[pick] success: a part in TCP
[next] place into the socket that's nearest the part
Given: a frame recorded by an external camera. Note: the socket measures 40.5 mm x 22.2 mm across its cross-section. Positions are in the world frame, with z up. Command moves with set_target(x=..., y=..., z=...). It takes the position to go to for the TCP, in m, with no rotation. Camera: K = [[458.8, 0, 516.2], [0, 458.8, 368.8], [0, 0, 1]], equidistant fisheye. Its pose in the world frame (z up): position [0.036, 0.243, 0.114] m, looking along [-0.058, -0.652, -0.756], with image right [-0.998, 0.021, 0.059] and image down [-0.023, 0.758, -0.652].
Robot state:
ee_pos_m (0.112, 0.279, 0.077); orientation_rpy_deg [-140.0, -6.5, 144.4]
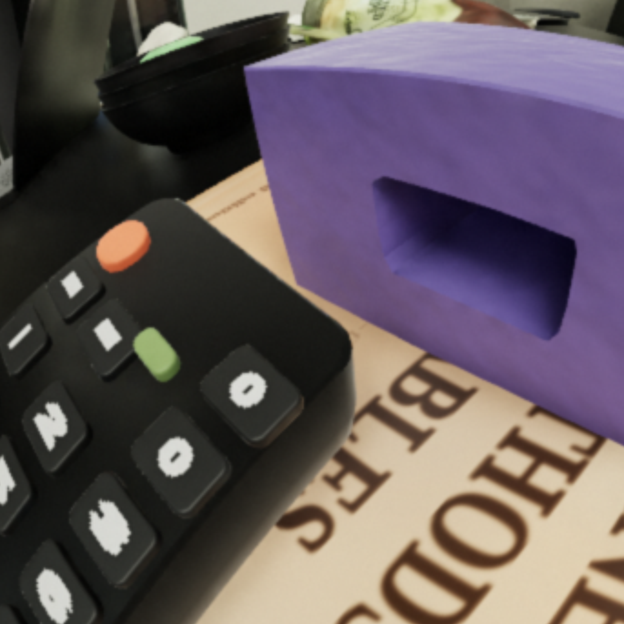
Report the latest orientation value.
[-140.0, -6.5, 144.4]

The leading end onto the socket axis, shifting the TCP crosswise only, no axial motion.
set_target(x=0.106, y=0.283, z=0.066)
